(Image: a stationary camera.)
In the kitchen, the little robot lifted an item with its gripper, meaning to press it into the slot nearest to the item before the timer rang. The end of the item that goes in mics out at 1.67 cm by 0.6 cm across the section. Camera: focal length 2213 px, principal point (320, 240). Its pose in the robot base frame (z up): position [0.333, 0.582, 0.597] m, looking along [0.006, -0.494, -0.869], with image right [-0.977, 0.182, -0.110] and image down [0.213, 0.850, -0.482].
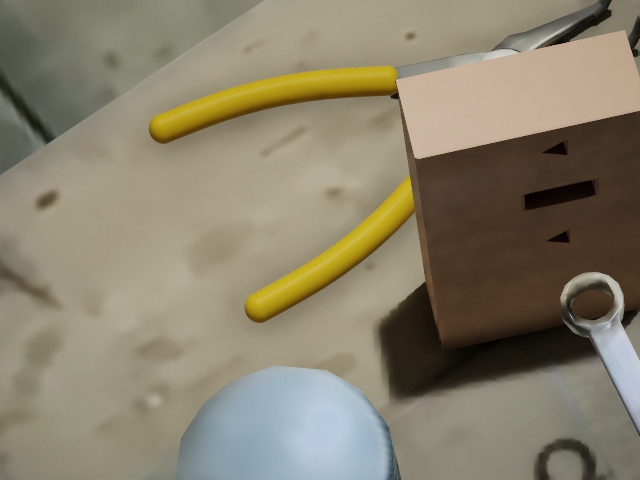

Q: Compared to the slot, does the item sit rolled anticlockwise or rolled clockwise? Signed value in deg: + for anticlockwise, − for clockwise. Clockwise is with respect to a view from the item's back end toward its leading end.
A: 4
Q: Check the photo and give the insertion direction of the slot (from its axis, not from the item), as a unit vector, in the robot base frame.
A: [0.00, -1.00, 0.00]
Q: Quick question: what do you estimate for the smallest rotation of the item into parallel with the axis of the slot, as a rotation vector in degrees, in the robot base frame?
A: [-1, 0, -10]
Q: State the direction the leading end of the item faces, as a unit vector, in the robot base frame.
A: [0.18, -0.98, -0.02]
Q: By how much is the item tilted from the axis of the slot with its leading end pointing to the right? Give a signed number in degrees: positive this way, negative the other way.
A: -10
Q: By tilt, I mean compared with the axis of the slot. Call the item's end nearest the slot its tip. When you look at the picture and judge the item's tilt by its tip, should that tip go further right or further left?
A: The tip should go further right.
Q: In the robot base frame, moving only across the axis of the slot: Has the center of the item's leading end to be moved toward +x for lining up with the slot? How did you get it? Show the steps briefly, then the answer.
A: Move to the right ≈ 1.0 mm, along [-0.99, 0.00, 0.12]
Move further from the camera ≈ 0.0 mm, along [-0.12, 0.00, -0.99]
x: 1.0 × -0.99 + 0.0 × -0.12 = -1.0 mm
Answer: No
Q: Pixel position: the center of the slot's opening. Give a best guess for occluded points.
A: (560, 195)
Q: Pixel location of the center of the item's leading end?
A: (579, 279)
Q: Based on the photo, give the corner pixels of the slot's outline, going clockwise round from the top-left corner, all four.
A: (524, 194), (595, 179), (595, 195), (525, 210)
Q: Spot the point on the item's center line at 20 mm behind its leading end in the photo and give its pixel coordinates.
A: (611, 341)
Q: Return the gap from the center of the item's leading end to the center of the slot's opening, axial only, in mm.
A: 26.1
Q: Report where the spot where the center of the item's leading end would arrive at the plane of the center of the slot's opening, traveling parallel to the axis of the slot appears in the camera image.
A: (556, 196)
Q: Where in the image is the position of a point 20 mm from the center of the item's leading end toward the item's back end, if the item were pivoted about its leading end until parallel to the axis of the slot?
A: (598, 346)
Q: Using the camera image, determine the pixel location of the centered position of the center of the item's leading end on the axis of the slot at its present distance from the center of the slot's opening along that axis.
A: (583, 278)
